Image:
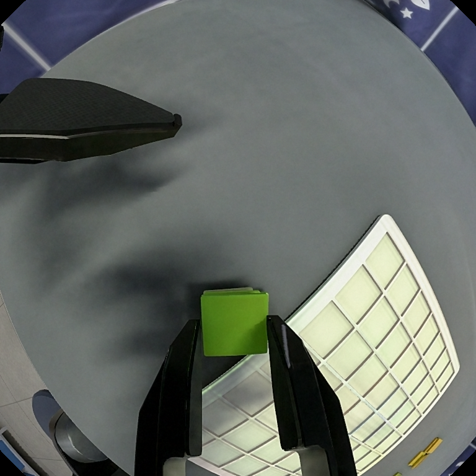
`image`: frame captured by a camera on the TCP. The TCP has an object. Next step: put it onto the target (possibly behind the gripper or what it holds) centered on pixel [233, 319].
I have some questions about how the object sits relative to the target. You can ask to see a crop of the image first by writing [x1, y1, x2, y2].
[160, 250, 280, 370]
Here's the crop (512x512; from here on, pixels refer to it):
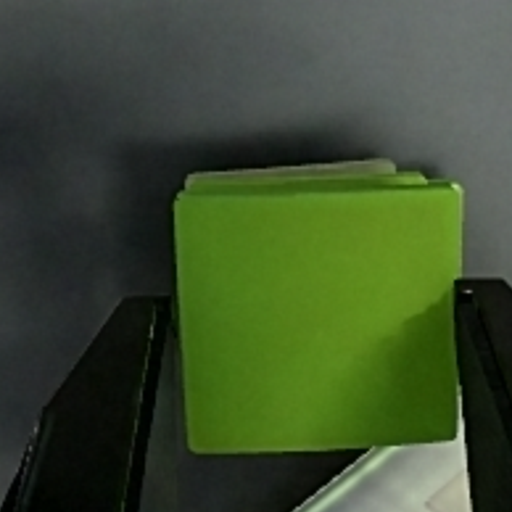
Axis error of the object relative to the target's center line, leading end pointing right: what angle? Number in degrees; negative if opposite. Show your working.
Leading end at [319, 317]
10 mm back along its center line: [325, 354]
If it were straight, that would be at [325, 353]
The difference has a component of 0.4 px left
At about 11.42 px/mm, that's 0.4 / 11.42 = 0.0 mm
Its rear end leans asin(0.0 / 10) = 0° that way
Answer: 0
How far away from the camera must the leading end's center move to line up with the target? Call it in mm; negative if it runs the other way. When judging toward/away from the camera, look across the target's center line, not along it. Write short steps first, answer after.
Leading end at [319, 317], target at [311, 294]
Gap along the axis ≈ 14.2 mm
Pushed straight on, it lands at [312, 278]
Its miss has a component of 16.4 px closer to the camera
Scale that way ≈ 8.32 px/mm
Offset = 16.4 / 8.32 = 2.0 mm
Answer: +2.0
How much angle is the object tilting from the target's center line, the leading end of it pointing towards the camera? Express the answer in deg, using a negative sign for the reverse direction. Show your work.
Leading end at [319, 317]
10 mm back along its center line: [325, 354]
If it were straight, that would be at [325, 353]
The difference has a component of 0.5 px farther from the camera
At about 10.33 px/mm, that's 0.5 / 10.33 = 0.0 mm
Its rear end leans asin(0.0 / 10) = 0° that way
Answer: 0
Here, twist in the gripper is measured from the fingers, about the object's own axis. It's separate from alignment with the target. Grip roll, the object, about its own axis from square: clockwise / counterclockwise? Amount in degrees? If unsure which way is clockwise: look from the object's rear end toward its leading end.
1° counterclockwise
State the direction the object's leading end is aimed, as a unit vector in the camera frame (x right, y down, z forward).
[-0.07, 0.06, 1.00]
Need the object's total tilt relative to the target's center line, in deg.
0
